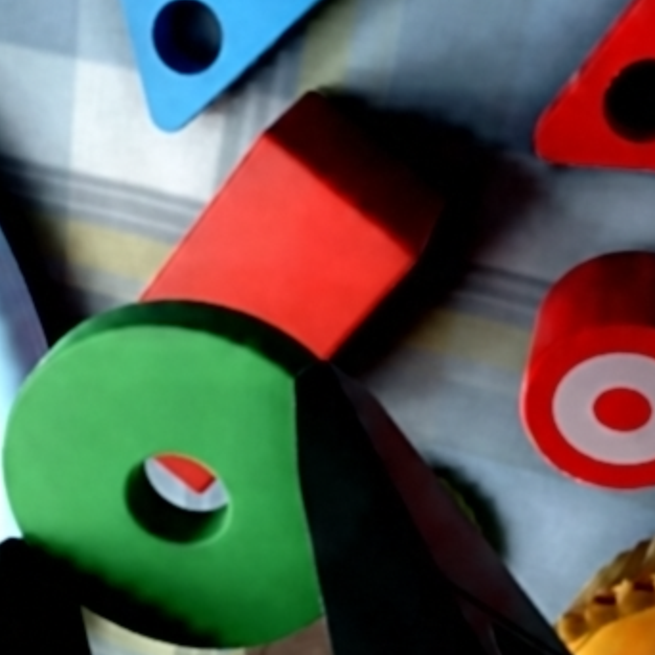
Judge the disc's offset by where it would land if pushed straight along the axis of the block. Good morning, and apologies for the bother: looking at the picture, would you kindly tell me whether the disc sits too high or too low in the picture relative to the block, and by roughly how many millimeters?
Too high, by 5 mm

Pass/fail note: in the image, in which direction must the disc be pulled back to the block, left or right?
Left

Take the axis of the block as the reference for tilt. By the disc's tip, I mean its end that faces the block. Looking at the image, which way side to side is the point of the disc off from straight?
Left

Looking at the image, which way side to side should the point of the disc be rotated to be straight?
Right

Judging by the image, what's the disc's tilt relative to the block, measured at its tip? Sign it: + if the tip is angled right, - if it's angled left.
-4°
